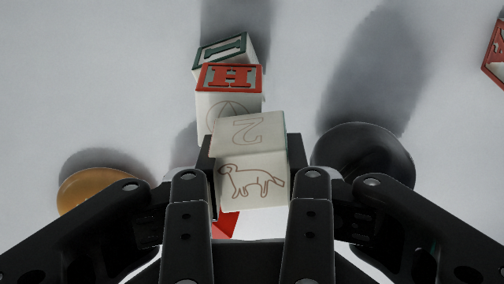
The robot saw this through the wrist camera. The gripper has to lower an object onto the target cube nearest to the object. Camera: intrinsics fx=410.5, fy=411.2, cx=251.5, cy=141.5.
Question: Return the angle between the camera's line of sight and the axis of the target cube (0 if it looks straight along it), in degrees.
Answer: 32 degrees
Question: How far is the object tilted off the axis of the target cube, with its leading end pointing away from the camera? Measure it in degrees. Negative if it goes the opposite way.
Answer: 1
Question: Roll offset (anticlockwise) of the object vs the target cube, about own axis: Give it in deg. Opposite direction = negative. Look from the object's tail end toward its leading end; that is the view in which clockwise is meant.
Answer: 10
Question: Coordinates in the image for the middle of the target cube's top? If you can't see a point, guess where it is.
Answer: (228, 121)
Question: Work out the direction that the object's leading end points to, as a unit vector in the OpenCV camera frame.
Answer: [0.02, -0.54, 0.84]
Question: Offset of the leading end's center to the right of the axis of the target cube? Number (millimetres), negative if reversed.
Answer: 12
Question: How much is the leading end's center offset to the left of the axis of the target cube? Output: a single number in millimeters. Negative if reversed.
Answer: -12
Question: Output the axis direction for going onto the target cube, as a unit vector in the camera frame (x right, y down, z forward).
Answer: [0.02, -0.57, 0.82]
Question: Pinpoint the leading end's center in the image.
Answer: (253, 141)
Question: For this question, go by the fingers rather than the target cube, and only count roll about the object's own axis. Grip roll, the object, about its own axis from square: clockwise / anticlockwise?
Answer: anticlockwise
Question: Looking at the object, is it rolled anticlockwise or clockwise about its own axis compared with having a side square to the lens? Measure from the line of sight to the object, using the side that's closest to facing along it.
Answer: anticlockwise
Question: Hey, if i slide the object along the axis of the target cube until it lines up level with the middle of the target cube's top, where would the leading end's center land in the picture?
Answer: (253, 136)
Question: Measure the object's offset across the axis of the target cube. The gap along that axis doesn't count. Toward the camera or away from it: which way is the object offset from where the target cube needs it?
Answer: Away
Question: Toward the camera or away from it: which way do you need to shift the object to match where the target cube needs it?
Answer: Toward
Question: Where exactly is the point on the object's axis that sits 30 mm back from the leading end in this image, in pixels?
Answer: (252, 182)
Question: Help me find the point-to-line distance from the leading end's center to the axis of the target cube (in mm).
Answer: 14 mm
